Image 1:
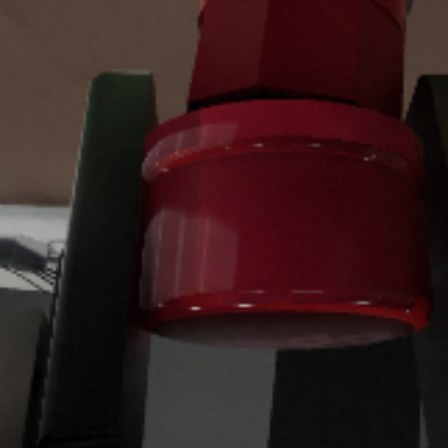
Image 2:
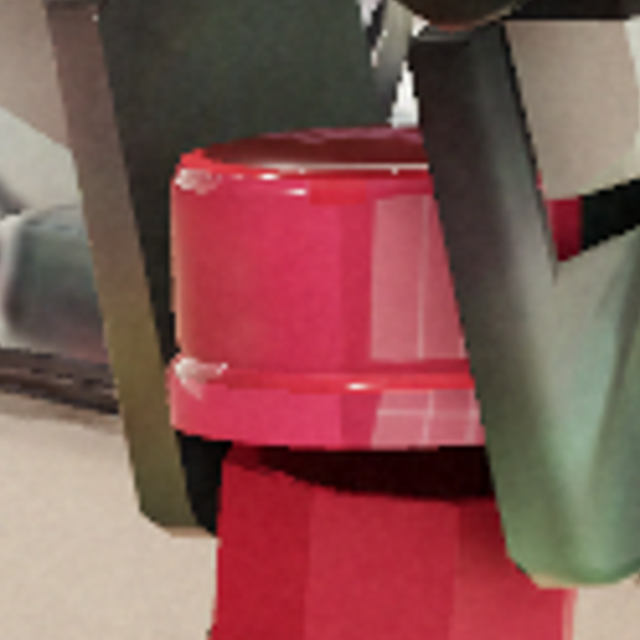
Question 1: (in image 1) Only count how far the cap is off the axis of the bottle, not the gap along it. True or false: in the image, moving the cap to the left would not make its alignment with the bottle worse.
False
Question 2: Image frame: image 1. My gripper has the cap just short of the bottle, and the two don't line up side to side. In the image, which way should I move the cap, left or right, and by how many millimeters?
Right, 0.6 mm
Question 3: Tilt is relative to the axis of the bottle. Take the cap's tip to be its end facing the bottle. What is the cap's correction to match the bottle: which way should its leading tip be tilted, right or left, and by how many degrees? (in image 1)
Right, 7 degrees
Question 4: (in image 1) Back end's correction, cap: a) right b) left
b
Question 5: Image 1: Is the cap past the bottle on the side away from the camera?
No
